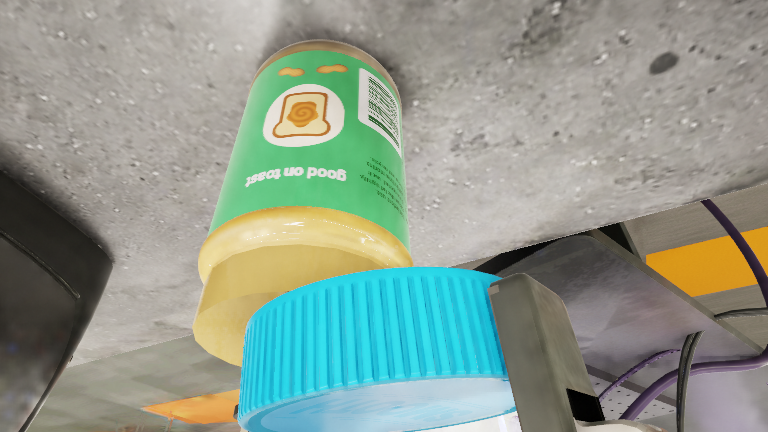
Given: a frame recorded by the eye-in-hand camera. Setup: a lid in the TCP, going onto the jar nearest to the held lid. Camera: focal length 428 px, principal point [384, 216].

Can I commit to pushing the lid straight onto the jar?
Not yet. Swing the lid's tail end 5° left and 5° toward the camera, pivoting on its leading end. Shift the lid 24.4 mm left and 28.5 mm away from the camera. Then guide it straight on.
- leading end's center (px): [389, 329]
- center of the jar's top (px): [302, 341]
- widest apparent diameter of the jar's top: 213 px
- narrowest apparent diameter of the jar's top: 84 px
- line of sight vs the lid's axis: 71°
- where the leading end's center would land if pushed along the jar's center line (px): [388, 302]
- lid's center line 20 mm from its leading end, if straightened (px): [391, 410]
